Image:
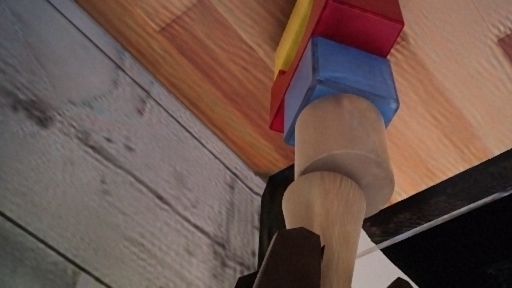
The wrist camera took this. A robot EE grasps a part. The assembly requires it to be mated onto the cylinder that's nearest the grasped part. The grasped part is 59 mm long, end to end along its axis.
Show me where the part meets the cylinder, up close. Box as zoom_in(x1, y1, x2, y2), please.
zoom_in(190, 28, 450, 288)
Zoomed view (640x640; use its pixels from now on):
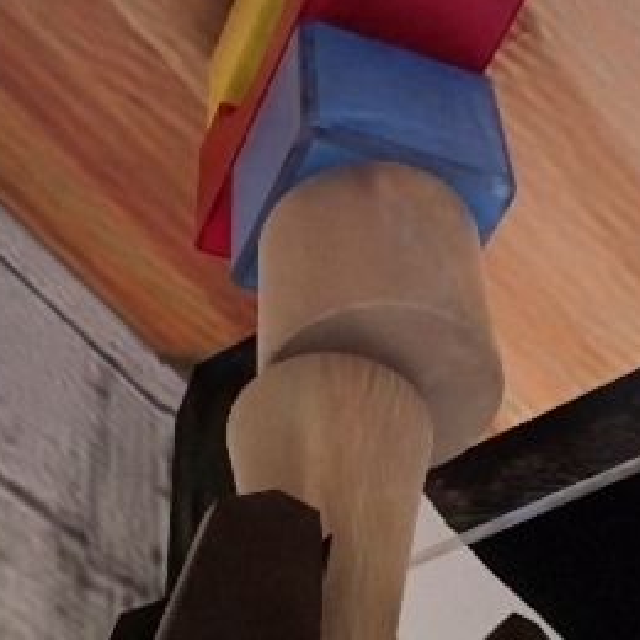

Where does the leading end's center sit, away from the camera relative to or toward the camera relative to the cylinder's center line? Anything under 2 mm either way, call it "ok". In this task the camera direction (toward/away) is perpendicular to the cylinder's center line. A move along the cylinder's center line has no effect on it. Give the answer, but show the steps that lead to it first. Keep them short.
Leading end at (329, 434), cylinder at (380, 396)
Gap along the axis ≈ 3.3 mm
Pushed straight on, it lands at (328, 415)
Its miss has a component of 15.3 px away from the camera
Scale that way ≈ 5.98 px/mm
Offset = 15.3 / 5.98 = 2.6 mm
Final answer: away

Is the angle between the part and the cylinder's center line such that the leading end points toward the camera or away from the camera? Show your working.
If it were straight, the part would be seen about 45° from end-on
It's seen about 37° from end-on
Its rear end leans 45 - 37 = 8° toward the camera, so its leading end points away from the camera
Final answer: away

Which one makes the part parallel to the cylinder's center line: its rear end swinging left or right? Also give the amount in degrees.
1 degree right

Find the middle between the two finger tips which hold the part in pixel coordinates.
(354, 612)

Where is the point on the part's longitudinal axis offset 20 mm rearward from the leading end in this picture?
(329, 547)

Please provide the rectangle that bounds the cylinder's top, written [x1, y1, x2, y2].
[257, 303, 505, 480]

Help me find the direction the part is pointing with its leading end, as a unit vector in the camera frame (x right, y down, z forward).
[0.09, -0.53, 0.85]

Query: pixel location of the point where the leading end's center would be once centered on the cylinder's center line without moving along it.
(382, 416)
